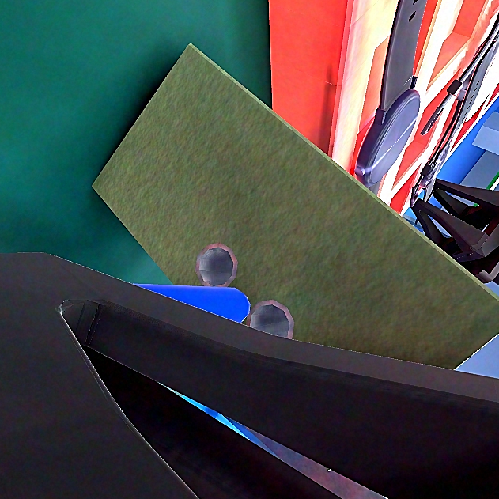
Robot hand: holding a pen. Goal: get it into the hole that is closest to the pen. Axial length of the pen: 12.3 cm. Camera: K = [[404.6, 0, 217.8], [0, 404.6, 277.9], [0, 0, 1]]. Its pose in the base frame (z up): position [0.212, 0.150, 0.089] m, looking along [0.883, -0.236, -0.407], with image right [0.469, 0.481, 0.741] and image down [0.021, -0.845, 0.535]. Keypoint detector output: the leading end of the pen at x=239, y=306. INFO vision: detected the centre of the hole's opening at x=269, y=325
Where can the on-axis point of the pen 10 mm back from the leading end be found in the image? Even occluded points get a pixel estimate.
x=206, y=307

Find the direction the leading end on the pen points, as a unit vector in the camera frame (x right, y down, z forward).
[0.67, 0.04, 0.74]

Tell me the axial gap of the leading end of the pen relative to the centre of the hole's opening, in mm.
9.0

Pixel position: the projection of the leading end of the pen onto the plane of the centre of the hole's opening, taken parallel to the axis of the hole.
x=256, y=305

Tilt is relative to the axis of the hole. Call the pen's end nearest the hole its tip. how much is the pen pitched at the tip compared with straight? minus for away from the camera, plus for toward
+15°

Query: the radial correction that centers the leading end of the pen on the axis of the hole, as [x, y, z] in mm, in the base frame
[0.0, -1.9, 5.0]

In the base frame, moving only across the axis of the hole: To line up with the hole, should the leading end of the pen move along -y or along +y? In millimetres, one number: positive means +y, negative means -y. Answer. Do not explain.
-1.9

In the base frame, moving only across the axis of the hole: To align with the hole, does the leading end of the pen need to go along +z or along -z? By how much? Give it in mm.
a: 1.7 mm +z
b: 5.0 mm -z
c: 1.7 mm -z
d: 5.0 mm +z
d

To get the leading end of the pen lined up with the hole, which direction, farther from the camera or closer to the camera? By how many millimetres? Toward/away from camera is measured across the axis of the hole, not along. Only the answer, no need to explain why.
2.5 mm closer

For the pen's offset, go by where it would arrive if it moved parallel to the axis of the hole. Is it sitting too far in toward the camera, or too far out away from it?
Too far out away from it

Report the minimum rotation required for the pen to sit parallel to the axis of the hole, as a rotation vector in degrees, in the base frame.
[0, 13, -8]
